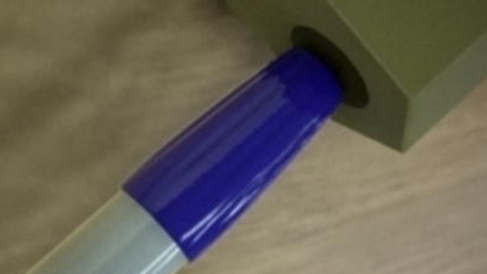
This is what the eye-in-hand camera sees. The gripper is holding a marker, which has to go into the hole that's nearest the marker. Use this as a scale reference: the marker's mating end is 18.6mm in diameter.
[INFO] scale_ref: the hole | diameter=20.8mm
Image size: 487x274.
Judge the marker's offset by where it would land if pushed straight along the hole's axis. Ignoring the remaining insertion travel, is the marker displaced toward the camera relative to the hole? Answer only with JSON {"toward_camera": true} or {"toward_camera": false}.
{"toward_camera": false}
